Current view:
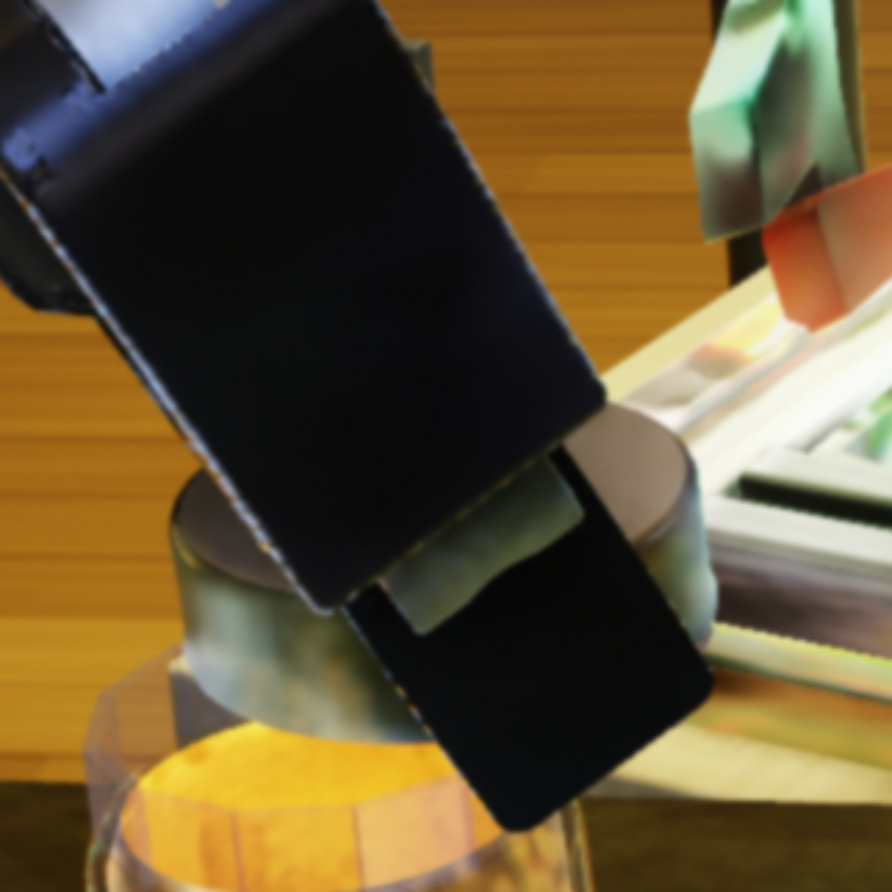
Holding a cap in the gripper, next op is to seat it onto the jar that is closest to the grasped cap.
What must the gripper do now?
Move the cap 12.2 mm left and 5.8 mm toward the camera. Then push it straight on.
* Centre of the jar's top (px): (314, 706)
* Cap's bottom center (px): (450, 622)
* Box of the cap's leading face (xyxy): [183, 509, 717, 746]
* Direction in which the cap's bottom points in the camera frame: [0.09, 0.92, 0.38]
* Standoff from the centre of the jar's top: 3.9 mm
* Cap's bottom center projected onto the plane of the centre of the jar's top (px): (454, 663)
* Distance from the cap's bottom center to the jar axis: 13.5 mm
